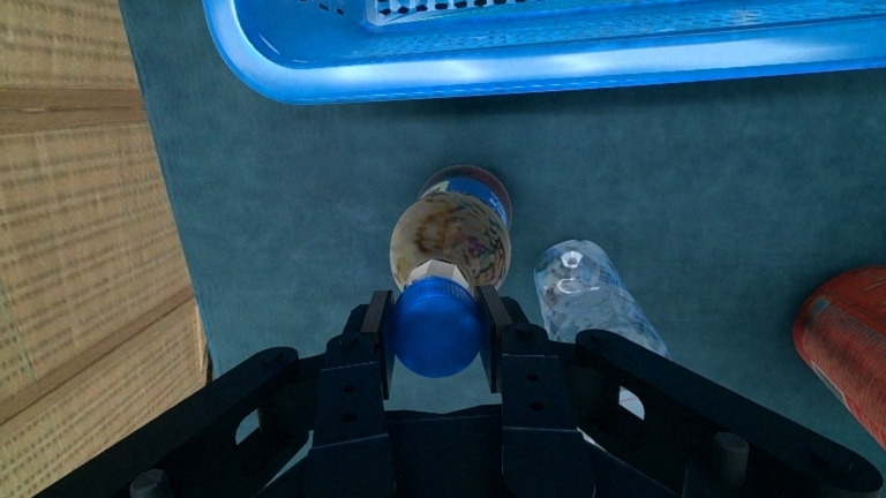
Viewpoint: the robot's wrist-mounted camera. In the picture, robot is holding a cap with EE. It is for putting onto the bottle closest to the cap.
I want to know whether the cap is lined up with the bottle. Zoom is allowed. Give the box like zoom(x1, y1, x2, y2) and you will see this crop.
zoom(360, 250, 520, 410)
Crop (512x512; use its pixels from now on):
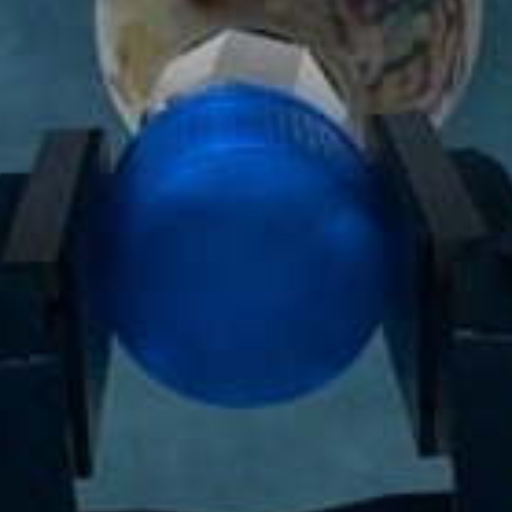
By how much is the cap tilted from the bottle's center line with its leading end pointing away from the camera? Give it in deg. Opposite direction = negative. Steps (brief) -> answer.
Leading end at [241, 212]
10 mm back along its center line: [244, 250]
If it were straight, that would be at [227, 257]
The difference has a component of 11.7 px closer to the camera
At about 8.19 px/mm, that's 11.7 / 8.19 = 1.4 mm
Its tail end leans asin(1.4 / 10) = 8° that way, so its leading end points farther from the camera
Answer: 8
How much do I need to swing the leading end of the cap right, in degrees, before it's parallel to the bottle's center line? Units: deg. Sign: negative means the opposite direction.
9
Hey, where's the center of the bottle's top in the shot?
[230, 173]
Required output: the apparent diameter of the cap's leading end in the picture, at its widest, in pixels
271
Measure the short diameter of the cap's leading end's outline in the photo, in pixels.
250
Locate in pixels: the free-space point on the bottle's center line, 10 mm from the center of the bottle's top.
[216, 214]
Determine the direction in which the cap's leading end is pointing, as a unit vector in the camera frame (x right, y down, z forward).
[-0.06, -0.24, 0.97]
